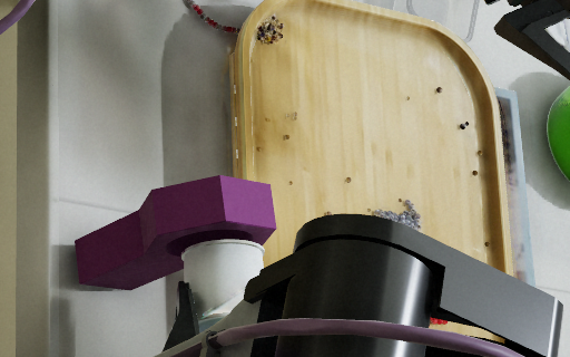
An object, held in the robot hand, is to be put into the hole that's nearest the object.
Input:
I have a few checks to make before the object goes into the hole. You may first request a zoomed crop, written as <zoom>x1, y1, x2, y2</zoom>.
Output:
<zoom>120, 160, 300, 340</zoom>
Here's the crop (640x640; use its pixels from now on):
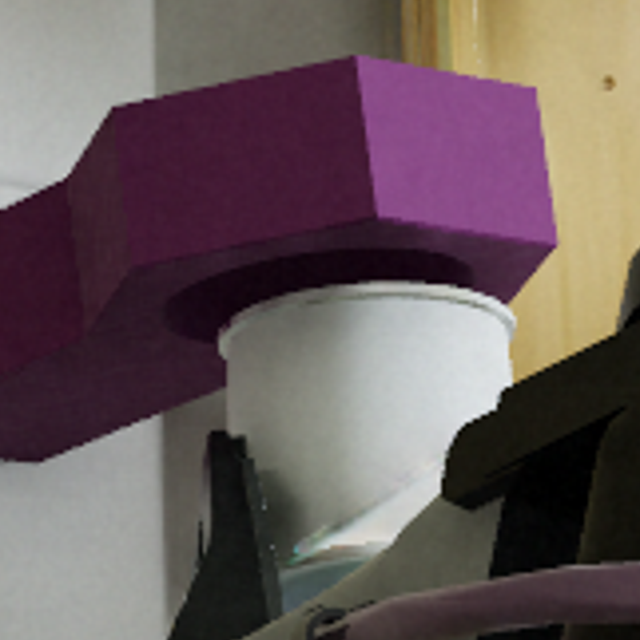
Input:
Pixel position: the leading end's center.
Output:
(366, 327)
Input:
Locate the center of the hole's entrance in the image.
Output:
(317, 297)
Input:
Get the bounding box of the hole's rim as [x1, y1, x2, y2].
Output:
[158, 247, 476, 345]
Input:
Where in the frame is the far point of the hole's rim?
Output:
(324, 341)
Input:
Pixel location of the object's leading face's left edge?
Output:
(217, 337)
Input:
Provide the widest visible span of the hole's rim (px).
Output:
320
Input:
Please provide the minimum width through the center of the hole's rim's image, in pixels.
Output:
90
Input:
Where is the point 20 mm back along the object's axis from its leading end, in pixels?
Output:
(372, 443)
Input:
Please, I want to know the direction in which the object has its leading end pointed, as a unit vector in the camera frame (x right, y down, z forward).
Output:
[-0.06, -0.94, 0.33]
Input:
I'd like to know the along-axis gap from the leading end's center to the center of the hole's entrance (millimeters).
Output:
3.2
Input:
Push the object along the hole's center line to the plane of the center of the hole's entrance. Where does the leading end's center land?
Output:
(363, 309)
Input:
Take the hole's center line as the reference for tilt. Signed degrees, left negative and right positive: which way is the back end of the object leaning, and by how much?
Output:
-4°
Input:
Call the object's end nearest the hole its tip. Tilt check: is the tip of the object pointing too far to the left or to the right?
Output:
right
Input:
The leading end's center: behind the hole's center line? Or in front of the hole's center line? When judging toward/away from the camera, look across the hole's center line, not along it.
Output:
behind
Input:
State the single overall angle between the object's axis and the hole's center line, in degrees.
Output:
4
